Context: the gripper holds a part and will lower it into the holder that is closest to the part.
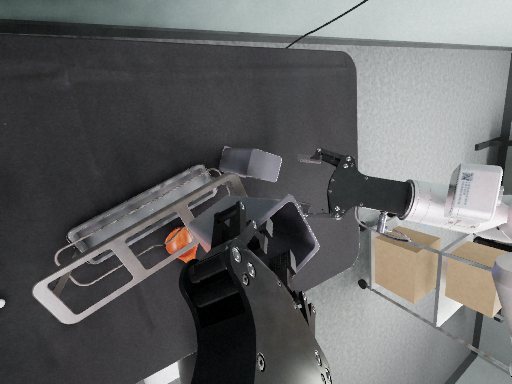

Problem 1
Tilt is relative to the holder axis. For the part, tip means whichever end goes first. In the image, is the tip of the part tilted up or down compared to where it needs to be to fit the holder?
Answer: down
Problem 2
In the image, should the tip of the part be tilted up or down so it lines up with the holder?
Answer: up
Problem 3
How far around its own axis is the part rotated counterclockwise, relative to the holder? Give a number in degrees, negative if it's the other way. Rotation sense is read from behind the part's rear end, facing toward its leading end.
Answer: 4
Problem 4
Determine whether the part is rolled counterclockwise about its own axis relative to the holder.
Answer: Yes
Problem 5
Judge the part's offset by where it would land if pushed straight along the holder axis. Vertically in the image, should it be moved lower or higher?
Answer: Higher
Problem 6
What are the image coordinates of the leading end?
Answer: [218, 223]
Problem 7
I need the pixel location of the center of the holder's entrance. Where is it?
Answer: [216, 206]
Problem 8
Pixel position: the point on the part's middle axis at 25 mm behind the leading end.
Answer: [226, 227]
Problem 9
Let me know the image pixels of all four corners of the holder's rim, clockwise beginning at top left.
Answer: [186, 204], [229, 179], [243, 208], [203, 234]
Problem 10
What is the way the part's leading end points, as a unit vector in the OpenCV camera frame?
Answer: [-0.47, -0.03, 0.88]
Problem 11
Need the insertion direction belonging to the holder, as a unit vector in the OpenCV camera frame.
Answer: [-0.47, -0.16, 0.87]
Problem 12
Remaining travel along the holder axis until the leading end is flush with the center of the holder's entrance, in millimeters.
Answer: Can't tell exactly from this far: probably 18 to 48 mm. A closer look would help.
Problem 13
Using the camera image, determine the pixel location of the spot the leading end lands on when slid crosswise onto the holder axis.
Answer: [226, 212]
